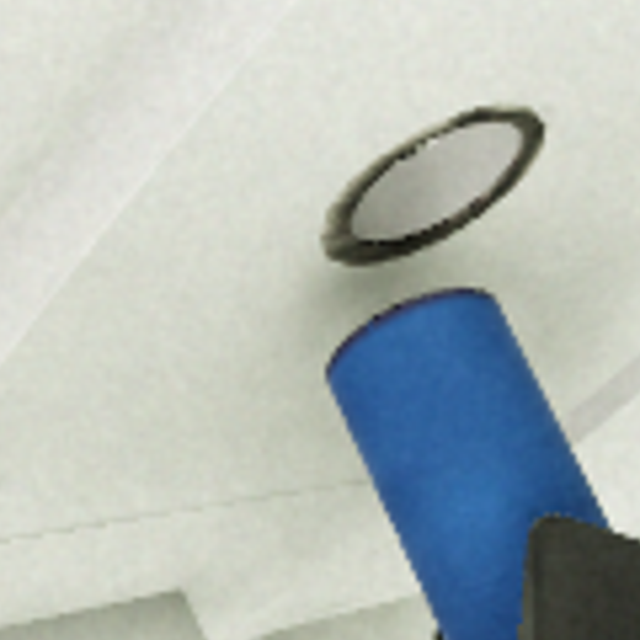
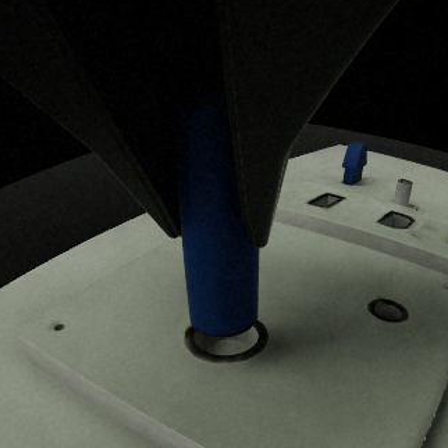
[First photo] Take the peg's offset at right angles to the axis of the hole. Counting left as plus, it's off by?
8.7 mm
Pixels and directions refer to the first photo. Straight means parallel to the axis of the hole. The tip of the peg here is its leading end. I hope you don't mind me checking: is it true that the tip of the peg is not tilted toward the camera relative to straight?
Yes
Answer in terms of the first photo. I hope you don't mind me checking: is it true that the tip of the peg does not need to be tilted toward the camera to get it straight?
No
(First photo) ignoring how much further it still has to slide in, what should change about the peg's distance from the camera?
make it farther
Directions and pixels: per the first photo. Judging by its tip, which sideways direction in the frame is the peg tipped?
Right
